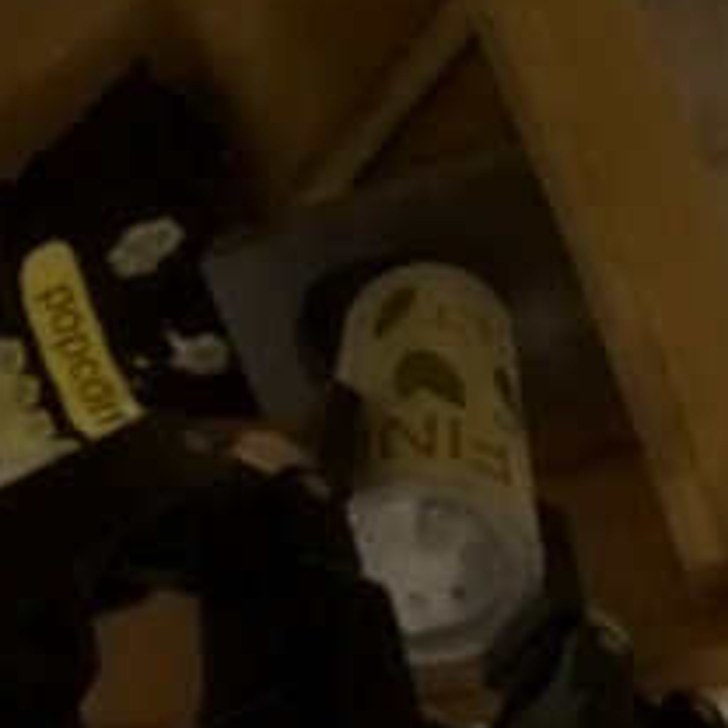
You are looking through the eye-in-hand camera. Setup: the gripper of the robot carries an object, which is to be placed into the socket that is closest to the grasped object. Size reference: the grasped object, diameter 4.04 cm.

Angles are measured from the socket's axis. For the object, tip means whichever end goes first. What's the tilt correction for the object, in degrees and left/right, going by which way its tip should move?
2° right

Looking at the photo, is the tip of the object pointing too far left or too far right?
It's pointing too far left.

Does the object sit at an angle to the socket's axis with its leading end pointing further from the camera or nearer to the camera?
nearer

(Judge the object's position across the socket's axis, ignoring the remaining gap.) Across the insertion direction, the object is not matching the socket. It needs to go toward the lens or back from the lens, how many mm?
Back from the lens, 7 mm.
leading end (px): [428, 336]
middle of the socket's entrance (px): [380, 339]
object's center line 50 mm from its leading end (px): [425, 446]
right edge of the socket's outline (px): [468, 352]
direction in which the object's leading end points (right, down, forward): [0.05, -0.48, 0.88]
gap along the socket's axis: 10 mm
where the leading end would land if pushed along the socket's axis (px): [429, 321]
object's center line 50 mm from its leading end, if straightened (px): [418, 436]
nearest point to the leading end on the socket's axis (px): [377, 355]
